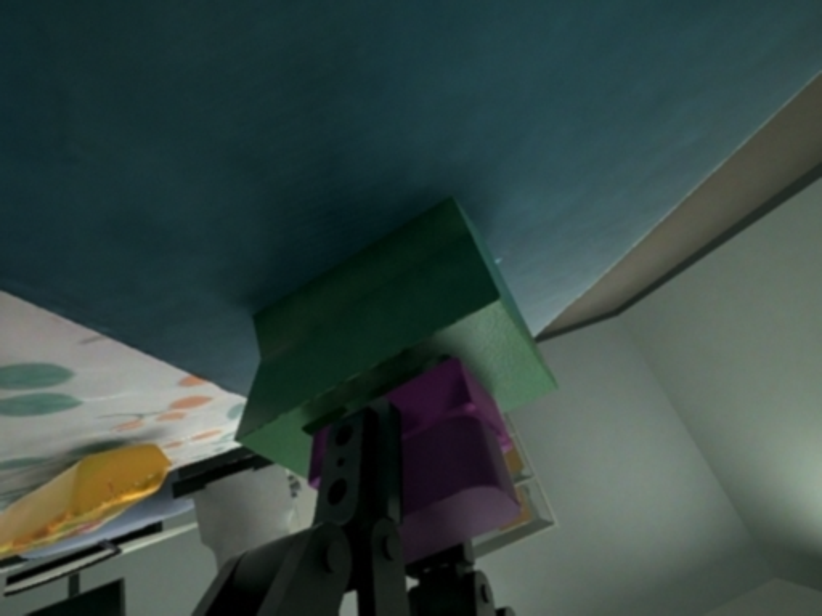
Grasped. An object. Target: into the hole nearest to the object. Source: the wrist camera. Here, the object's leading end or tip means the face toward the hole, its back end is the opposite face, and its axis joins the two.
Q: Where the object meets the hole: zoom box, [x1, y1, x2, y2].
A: [220, 266, 570, 616]
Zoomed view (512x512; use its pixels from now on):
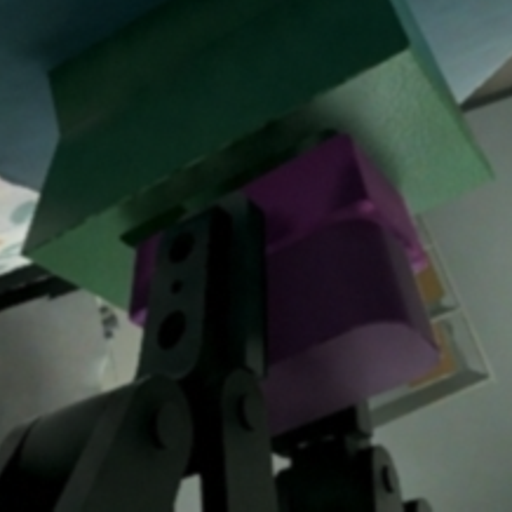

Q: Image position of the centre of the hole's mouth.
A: (256, 219)

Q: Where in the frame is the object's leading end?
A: (270, 223)

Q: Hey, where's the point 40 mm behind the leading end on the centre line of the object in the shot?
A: (290, 392)

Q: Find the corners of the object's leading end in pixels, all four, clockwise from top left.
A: (132, 247), (345, 129), (406, 200), (211, 296)

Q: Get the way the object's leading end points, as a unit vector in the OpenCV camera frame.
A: [-0.11, -0.59, 0.80]

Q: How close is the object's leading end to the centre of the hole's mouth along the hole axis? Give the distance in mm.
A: 2.3 mm

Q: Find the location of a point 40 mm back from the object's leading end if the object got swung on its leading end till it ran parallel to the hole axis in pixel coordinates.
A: (284, 394)

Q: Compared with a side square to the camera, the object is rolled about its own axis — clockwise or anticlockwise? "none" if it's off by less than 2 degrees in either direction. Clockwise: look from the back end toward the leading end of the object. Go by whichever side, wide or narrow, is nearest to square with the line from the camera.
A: anticlockwise

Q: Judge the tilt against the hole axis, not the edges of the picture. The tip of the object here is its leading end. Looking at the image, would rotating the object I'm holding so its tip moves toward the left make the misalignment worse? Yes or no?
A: Yes

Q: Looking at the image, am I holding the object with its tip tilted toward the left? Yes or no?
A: Yes

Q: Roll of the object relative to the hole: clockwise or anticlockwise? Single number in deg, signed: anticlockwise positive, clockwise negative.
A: +0.4

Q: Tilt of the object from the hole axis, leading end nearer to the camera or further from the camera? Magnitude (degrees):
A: further, 1.1 degrees
